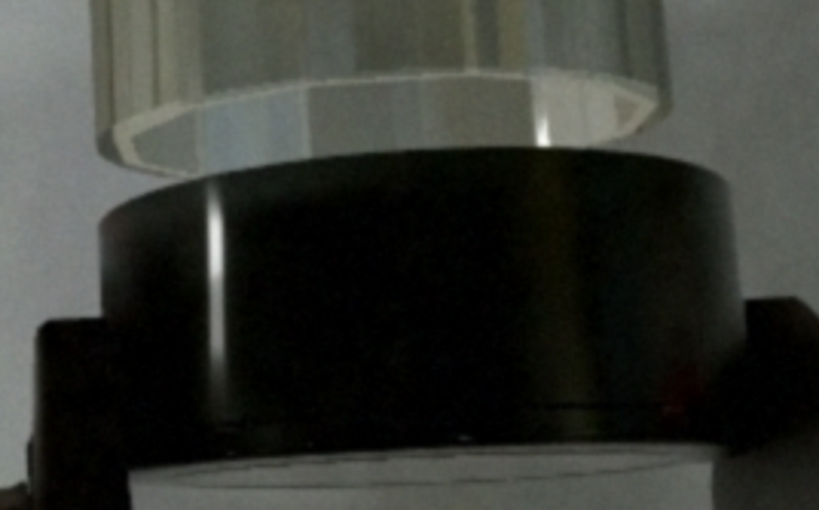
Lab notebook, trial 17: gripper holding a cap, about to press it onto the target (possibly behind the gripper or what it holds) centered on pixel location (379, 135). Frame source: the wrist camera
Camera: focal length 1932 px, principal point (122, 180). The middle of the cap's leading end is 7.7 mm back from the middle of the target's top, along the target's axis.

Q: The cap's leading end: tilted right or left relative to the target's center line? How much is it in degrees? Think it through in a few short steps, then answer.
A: Leading end at (408, 215)
20 mm back along its center line: (423, 445)
If it were straight, that would be at (425, 445)
The difference has a component of 1.8 px left
At about 11.84 px/mm, that's 1.8 / 11.84 = 0.2 mm
Its back end leans asin(0.2 / 20) = 1° that way, so its leading end points right
Answer: 1 degree right

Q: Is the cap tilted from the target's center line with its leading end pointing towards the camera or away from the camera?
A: Away
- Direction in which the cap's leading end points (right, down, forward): [-0.03, -0.98, 0.21]
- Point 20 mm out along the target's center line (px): (395, 359)
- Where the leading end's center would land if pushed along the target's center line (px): (401, 128)
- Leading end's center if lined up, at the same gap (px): (385, 220)
